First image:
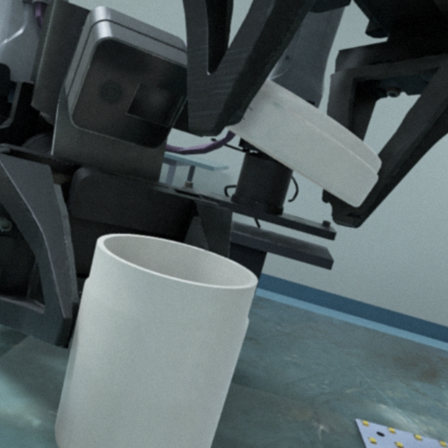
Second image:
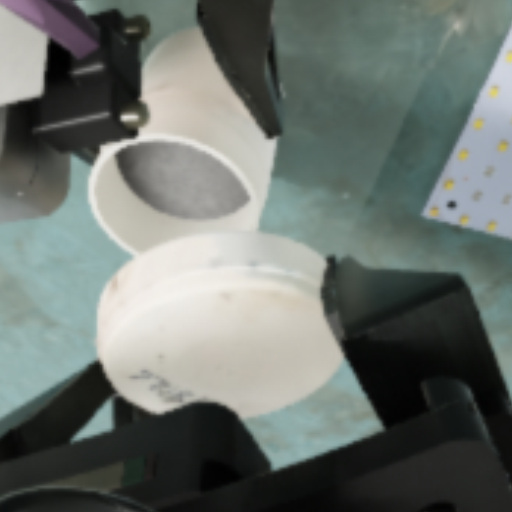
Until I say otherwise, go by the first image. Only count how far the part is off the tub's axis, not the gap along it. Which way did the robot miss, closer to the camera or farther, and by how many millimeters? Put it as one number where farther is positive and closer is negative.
+5.2 mm
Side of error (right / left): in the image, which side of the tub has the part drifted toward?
Right
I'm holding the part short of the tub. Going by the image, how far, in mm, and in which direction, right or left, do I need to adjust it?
21.1 mm, left
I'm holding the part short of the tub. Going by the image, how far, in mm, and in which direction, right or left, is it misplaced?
21.1 mm, right
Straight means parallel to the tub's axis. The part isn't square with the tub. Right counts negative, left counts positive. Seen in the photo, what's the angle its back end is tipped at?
-15.6°
